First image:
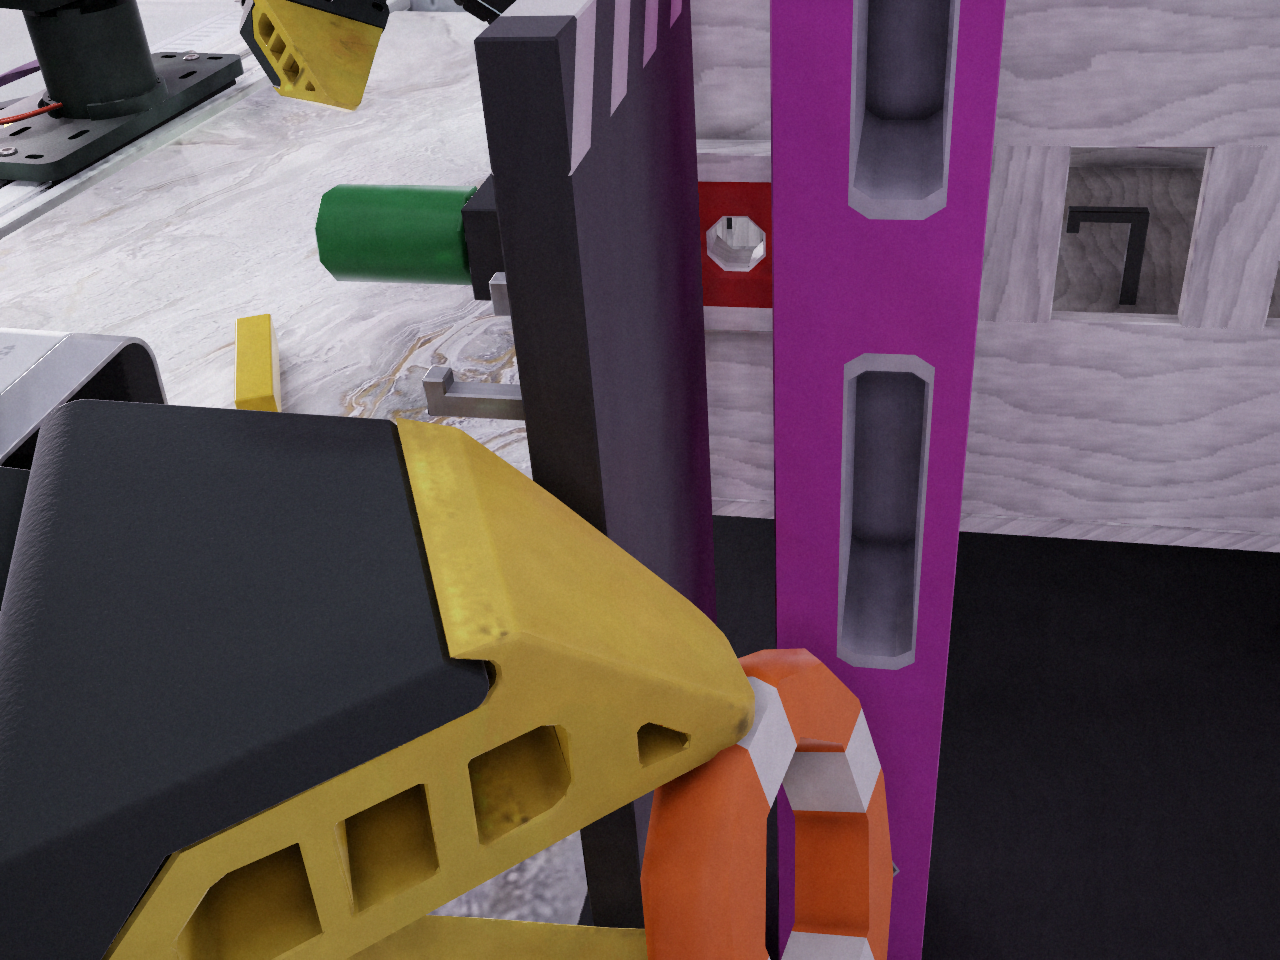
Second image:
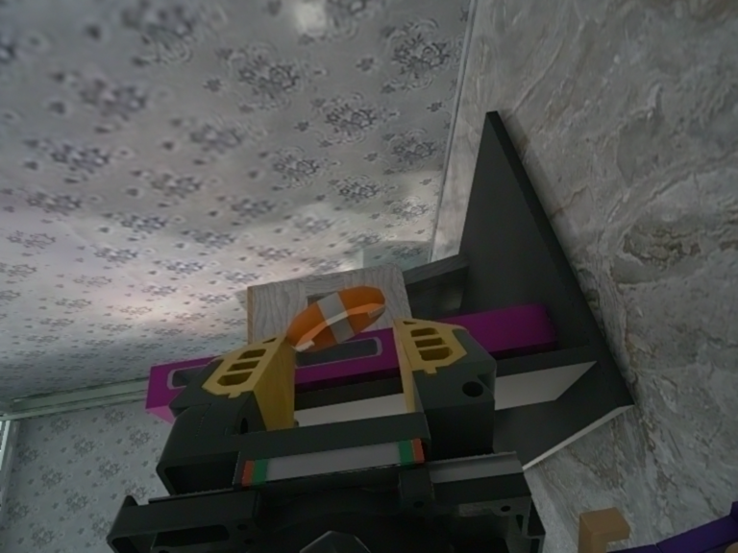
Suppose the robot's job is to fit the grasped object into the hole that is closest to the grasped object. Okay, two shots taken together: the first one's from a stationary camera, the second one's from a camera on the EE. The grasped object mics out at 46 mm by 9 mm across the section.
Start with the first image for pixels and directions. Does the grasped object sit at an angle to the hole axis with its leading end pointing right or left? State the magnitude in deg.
Right, 11.1 degrees
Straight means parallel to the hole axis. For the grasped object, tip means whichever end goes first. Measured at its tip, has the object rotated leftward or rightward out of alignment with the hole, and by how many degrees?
Rightward, 11.1°
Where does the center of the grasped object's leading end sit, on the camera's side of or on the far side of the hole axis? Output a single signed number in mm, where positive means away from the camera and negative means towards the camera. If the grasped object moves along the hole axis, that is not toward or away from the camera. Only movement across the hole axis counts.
+7.4
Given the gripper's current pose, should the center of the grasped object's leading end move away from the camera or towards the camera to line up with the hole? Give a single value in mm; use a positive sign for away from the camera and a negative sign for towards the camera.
-7.4
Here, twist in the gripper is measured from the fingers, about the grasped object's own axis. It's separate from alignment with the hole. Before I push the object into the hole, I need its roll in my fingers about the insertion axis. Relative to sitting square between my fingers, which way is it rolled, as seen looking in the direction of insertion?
Counterclockwise
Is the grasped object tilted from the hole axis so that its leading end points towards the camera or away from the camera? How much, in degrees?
Away, 0.4 degrees
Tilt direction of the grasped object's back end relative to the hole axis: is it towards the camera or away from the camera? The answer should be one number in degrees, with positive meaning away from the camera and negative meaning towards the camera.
-0.4
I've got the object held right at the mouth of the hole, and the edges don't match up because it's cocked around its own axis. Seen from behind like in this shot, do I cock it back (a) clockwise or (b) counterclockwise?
a
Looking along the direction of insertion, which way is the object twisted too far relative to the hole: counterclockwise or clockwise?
counterclockwise
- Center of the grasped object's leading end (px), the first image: (838, 728)
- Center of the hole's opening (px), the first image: (881, 524)
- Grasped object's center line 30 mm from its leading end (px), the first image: (761, 927)
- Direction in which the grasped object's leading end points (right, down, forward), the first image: [0.38, -0.52, 0.76]
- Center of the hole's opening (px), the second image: (336, 352)
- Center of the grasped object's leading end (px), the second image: (342, 332)
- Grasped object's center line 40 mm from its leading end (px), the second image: (332, 309)
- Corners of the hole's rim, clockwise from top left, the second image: (294, 351), (375, 337), (378, 354), (295, 367)
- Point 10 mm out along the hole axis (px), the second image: (333, 345)
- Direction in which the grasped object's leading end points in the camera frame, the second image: [0.05, 0.36, 0.93]
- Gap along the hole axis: 32.0 mm
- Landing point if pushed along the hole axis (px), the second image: (349, 356)
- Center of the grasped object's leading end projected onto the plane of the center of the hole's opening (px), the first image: (853, 565)
